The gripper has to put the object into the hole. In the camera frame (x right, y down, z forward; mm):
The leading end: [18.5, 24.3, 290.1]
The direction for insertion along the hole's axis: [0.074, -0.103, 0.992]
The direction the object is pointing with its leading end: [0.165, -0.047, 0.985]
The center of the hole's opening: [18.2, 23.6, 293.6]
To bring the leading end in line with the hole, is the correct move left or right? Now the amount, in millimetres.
0.5 mm left
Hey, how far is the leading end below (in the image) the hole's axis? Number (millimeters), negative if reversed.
0.4
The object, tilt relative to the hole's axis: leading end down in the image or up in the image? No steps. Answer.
Down
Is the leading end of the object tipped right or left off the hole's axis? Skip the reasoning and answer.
Right
